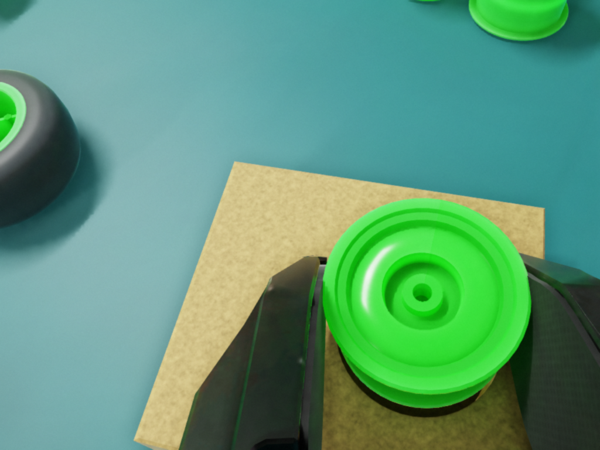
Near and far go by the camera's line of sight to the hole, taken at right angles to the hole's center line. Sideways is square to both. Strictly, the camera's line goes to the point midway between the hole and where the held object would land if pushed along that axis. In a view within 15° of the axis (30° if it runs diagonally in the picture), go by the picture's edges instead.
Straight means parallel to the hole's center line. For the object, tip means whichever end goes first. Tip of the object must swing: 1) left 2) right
1

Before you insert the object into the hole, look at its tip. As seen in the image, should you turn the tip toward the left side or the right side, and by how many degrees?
The left side, 4 degrees

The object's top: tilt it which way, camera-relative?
Away from the camera.
